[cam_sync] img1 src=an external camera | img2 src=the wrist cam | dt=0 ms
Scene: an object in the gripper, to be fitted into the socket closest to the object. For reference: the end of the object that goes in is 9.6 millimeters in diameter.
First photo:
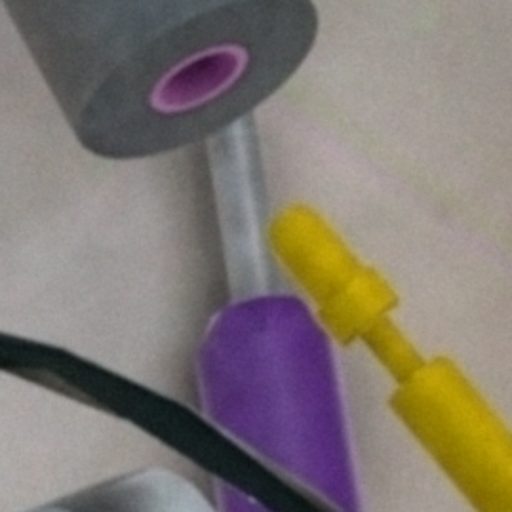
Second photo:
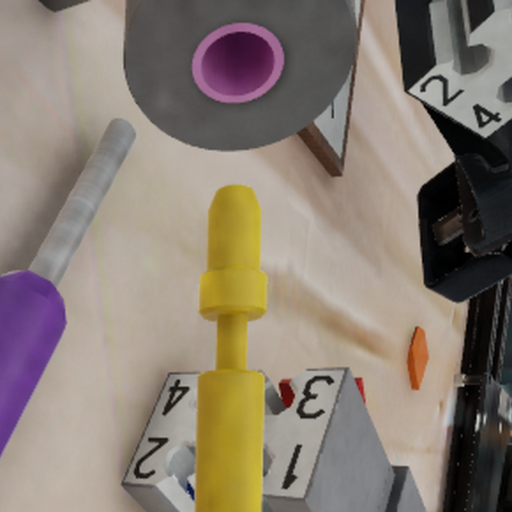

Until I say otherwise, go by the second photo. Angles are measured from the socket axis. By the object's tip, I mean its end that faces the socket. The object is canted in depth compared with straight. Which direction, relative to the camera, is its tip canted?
Toward the camera
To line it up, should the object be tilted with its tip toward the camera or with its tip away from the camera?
Tilt it 20° with its tip away from the camera.
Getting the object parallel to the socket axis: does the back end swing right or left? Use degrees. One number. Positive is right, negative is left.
+1
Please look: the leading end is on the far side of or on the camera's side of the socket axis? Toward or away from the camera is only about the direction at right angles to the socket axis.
Far side
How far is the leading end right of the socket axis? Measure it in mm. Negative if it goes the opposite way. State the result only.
0
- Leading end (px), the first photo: [281, 215]
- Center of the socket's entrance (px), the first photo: [199, 78]
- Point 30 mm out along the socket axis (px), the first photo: [309, 275]
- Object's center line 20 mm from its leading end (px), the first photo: [385, 341]
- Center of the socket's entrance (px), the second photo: [237, 65]
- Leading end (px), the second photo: [234, 190]
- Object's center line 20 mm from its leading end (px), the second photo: [231, 334]
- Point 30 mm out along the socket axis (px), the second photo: [238, 239]
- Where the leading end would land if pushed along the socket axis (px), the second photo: [234, 75]
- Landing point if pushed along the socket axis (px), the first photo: [206, 81]
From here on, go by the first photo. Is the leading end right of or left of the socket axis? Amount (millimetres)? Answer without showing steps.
1 mm right
